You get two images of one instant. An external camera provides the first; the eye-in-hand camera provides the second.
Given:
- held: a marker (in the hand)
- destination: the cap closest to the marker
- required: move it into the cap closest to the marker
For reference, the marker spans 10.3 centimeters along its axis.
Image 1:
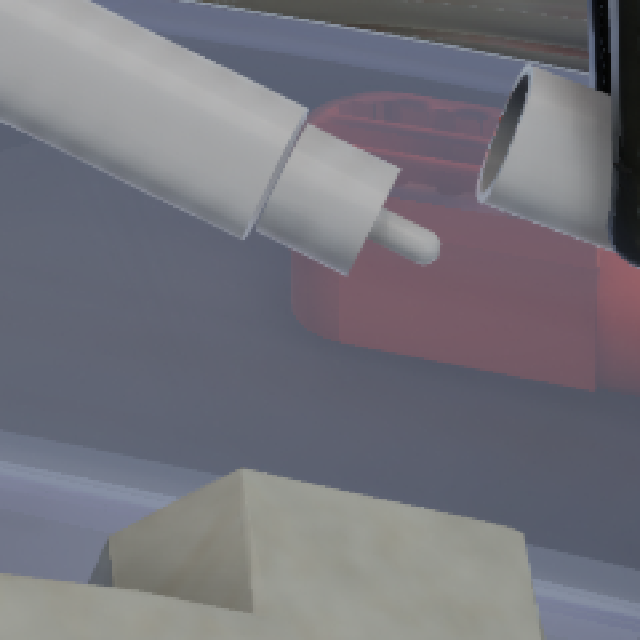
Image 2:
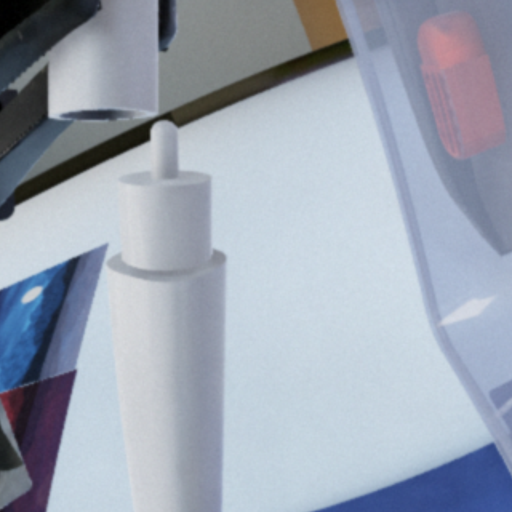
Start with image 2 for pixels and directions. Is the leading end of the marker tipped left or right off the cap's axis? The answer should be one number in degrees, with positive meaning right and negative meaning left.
-1
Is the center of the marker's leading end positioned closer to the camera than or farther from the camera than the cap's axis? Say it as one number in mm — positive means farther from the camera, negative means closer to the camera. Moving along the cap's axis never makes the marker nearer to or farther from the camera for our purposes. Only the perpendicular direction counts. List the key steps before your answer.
Image 2: leading end at (164, 120), cap at (102, 114)
Image 1: leading end at (439, 254), cap at (504, 133)
Let g be the gap along the axis, d the offset away from image 2's camera, and s the offset to the right in image 2
s ≈ 7.1 mm
In image 2 it looks 0.6 mm out along the axis: 0.99 g + 0.12 d - 0.01 s = 0.6
In image 1 it looks 11.7 mm across the axis (down is positive): -0.71 d + 0.71 s = 11.7
Solving: g = 1.8 mm, d = -9.4 mm
Answer: -9.4
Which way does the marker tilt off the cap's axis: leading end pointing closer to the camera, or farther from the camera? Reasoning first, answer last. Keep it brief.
If it were straight, the marker would be seen about 84° from end-on
It's seen about 93° from end-on
Its rear end leans 93 - 84 = 9° farther from the camera, so its leading end points closer to the camera
Answer: closer
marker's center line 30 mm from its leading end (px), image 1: (127, 101)
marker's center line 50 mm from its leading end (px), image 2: (176, 476)
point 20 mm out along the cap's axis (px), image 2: (106, 271)
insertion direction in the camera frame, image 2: [-0.01, -0.98, -0.18]
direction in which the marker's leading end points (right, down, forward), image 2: [0.00, -0.94, -0.33]
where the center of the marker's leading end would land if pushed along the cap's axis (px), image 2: (164, 103)
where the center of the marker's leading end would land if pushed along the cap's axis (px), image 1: (458, 261)
